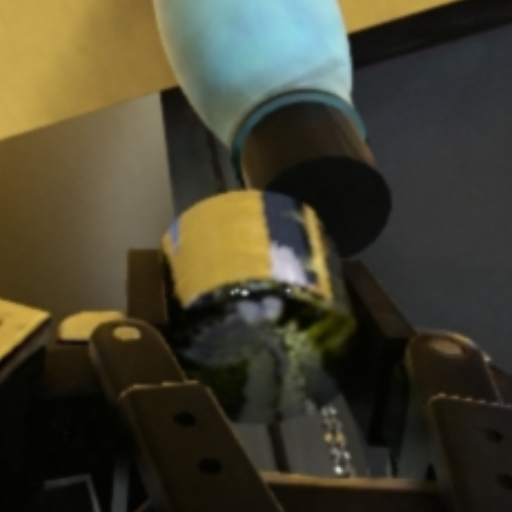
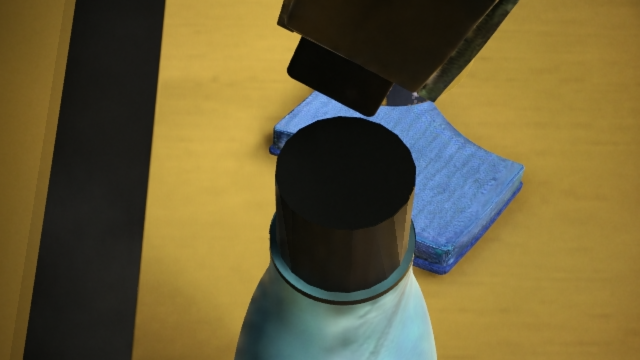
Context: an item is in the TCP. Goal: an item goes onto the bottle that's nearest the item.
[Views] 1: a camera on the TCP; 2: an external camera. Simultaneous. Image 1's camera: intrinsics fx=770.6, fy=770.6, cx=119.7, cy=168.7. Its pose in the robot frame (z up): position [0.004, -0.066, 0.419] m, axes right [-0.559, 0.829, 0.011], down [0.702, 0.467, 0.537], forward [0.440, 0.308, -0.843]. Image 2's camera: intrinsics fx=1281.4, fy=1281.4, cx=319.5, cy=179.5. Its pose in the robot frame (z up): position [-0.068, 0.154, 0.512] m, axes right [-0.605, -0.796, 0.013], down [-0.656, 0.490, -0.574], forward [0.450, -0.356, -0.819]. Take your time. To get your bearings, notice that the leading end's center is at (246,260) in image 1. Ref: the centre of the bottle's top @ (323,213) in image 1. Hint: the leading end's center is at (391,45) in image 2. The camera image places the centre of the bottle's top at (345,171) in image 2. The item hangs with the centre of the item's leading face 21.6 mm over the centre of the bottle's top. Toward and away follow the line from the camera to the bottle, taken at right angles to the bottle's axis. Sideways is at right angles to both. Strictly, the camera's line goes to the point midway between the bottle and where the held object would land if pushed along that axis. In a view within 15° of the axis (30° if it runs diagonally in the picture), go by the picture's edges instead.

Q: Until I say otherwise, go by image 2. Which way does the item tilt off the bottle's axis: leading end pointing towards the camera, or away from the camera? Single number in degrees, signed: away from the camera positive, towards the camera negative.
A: -4
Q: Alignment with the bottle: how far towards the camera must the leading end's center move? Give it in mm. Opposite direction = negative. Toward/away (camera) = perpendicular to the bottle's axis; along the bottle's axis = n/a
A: 21
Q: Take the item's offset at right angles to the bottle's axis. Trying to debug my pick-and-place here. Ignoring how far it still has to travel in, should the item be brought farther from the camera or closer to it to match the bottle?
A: Closer
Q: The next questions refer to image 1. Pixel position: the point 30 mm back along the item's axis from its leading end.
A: (258,364)
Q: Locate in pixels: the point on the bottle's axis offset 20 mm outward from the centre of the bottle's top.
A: (343,265)
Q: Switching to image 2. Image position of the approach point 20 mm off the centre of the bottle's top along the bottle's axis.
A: (348,119)
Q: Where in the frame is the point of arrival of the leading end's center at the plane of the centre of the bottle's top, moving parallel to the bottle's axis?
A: (386,103)
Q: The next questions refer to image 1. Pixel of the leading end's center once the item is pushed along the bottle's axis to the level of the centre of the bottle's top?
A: (232,204)
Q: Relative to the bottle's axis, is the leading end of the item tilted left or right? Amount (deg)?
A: Right, 4°
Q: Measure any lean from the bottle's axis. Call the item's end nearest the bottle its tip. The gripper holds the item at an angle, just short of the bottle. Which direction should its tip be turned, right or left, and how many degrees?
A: Left, 4 degrees
